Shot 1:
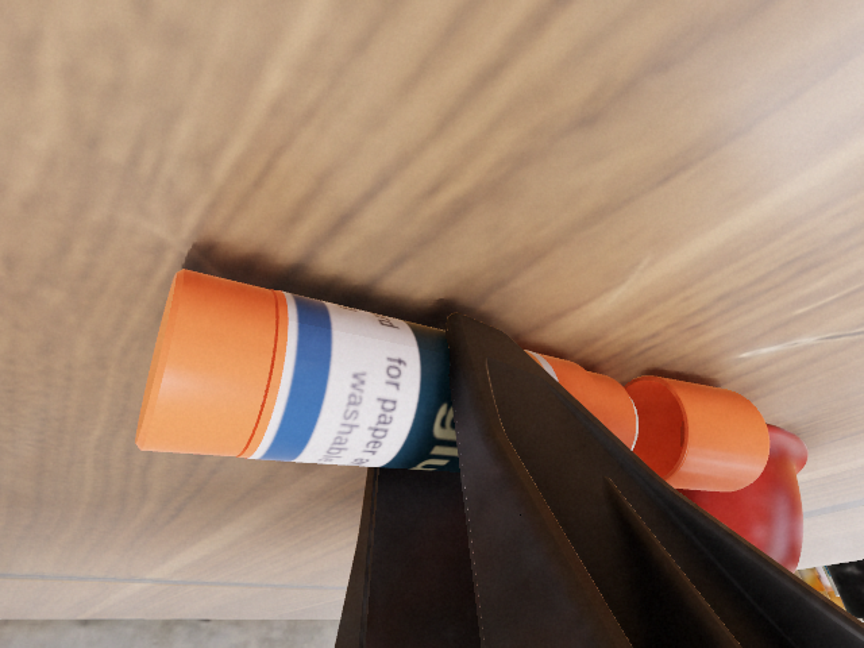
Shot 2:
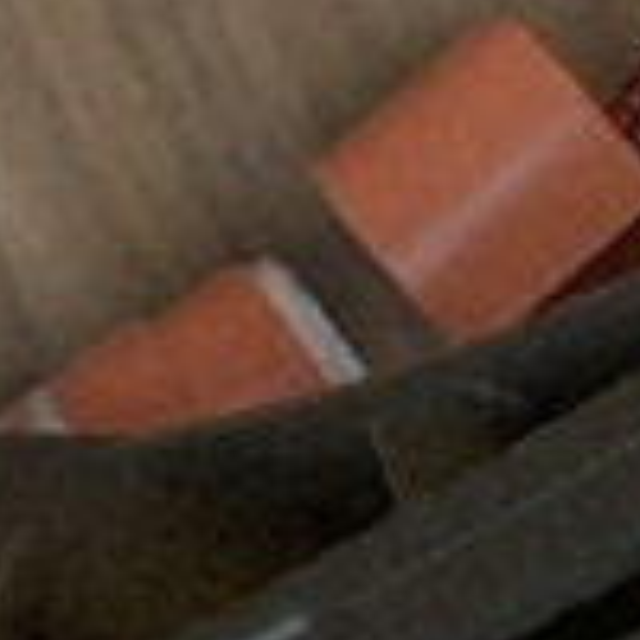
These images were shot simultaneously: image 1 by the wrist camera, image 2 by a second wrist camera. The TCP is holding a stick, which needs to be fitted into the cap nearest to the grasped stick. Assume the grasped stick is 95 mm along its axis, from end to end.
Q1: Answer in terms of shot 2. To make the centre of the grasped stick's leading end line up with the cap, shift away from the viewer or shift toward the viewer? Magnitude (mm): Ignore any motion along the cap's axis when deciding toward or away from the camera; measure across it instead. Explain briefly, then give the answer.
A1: Shot 2: leading end at (327, 330), cap at (389, 262)
Shot 1: leading end at (602, 424), cap at (643, 429)
Let g be the gap along the axis, d the offset away from shot 2's camera, and s the offset downward in shot 2
s ≈ 1.1 mm
In shot 2 it looks 9.8 mm out along the axis: 1.0 g - 0.06 d = 9.8
In shot 1 it looks 9.1 mm out along the axis: 0.72 g + 0.65 d + 0.24 s = 9.1
Solving: g = 10.0 mm, d = 2.6 mm
=> 2.6 mm toward
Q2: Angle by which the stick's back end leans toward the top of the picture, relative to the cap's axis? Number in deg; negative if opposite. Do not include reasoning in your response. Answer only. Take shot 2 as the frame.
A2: +5
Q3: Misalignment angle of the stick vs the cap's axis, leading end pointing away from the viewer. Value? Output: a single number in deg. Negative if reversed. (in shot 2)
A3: +10
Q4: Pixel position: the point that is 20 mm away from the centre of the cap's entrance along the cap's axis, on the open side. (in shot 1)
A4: (574, 420)
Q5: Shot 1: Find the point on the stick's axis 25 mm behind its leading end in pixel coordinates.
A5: (524, 412)
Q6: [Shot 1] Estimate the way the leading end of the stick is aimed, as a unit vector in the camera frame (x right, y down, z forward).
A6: [0.84, 0.21, 0.50]
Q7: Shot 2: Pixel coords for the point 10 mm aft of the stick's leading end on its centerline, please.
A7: (251, 386)
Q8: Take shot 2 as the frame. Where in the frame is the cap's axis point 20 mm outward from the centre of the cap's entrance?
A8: (247, 386)
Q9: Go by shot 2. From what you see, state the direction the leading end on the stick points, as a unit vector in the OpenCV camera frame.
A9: [0.81, -0.57, 0.11]
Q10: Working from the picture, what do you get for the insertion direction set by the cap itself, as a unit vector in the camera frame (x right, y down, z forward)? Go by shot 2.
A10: [0.75, -0.66, -0.05]
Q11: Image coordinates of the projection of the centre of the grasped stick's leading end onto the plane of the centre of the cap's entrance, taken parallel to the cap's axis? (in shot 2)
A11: (397, 269)
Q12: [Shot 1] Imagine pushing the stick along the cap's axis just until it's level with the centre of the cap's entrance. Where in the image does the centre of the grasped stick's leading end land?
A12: (635, 428)
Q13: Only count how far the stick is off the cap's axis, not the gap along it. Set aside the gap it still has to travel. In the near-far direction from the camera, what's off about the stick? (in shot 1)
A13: It's too far from the camera.
